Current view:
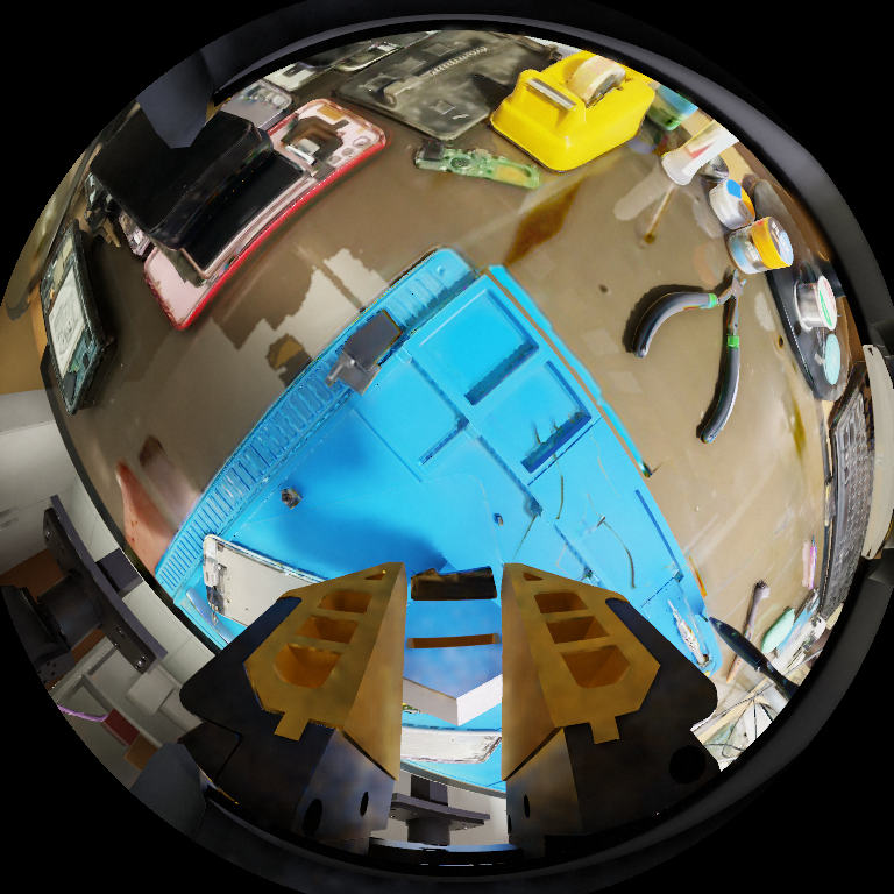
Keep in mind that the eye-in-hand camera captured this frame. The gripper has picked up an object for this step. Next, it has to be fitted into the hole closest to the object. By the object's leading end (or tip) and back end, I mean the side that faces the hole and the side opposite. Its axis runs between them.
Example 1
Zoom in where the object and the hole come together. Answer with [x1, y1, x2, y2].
[360, 530, 530, 700]
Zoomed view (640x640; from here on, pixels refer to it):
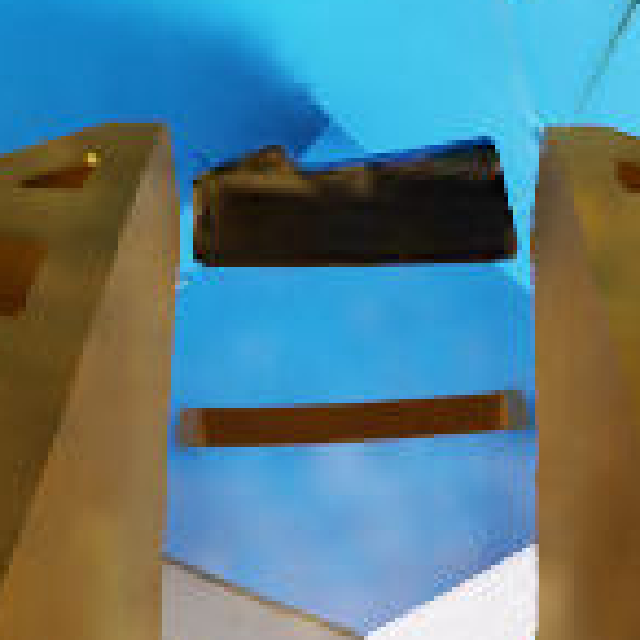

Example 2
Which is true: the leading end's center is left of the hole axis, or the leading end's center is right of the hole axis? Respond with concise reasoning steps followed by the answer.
Leading end at (356, 262), hole at (352, 422)
Gap along the axis ≈ 24.5 mm
Pushed straight in, it lands at (365, 458)
Its miss has a component of 11.6 px right
Scale that way ≈ 10.63 px/mm
Offset = 11.6 / 10.63 = 1.1 mm
=> right

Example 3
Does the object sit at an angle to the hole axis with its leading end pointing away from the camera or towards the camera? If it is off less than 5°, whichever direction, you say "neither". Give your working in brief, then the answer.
If it were straight, the object would be seen about 52° from end-on
It's seen about 60° from end-on
Its back end leans 60 - 52 = 8° away from the camera, so its leading end points towards the camera
=> towards

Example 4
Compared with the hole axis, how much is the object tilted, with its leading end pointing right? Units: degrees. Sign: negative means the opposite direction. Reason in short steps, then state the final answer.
Leading end at (356, 262)
10 mm back along its center line: (353, 156)
If it were straight, that would be at (351, 165)
The difference has a component of 2.3 px right
At about 12.68 px/mm, that's 2.3 / 12.68 = 0.2 mm
Its back end leans asin(0.2 / 10) = 1° that way, so its leading end points left
=> -1

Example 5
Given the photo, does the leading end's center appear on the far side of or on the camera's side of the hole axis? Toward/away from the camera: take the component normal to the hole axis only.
camera's side

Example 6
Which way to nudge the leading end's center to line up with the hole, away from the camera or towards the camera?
away

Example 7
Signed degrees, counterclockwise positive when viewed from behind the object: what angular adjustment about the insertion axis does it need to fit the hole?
+3
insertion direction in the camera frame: [0.05, 0.98, 0.19]
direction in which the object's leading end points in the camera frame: [0.03, 1.00, 0.05]
